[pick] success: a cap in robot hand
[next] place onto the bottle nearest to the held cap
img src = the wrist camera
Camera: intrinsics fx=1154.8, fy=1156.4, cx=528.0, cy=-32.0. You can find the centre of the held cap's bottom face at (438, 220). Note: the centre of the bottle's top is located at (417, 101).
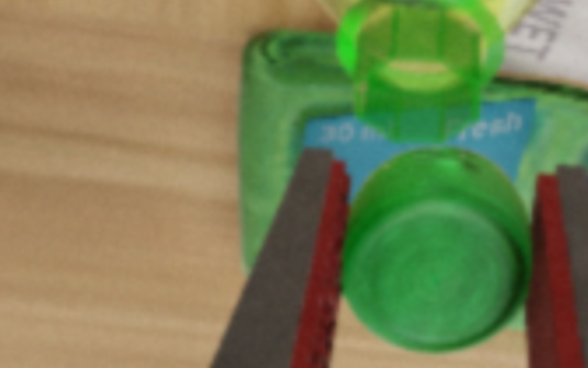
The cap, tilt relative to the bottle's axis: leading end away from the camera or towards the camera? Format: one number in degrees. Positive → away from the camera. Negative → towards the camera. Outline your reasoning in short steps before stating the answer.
Leading end at (438, 220)
10 mm back along its center line: (437, 254)
If it were straight, that would be at (435, 271)
The difference has a component of 13.4 px towards the camera
At about 3.83 px/mm, that's 13.4 / 3.83 = 3.5 mm
Its rear end leans asin(3.5 / 10) = 20° that way, so its leading end points away from the camera
=> 20
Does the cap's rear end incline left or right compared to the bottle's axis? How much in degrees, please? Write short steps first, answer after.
Leading end at (438, 220)
10 mm back along its center line: (437, 254)
If it were straight, that would be at (435, 271)
The difference has a component of 0.4 px right
At about 6.36 px/mm, that's 0.4 / 6.36 = 0.1 mm
Its rear end leans asin(0.1 / 10) = 1° that way, so its leading end points left
=> Right, 1°
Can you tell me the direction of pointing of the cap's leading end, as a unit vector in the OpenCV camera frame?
[-0.06, -0.34, 0.94]
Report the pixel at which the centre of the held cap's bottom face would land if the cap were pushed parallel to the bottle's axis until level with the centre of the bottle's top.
(443, 104)
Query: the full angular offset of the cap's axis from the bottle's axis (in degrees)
20°
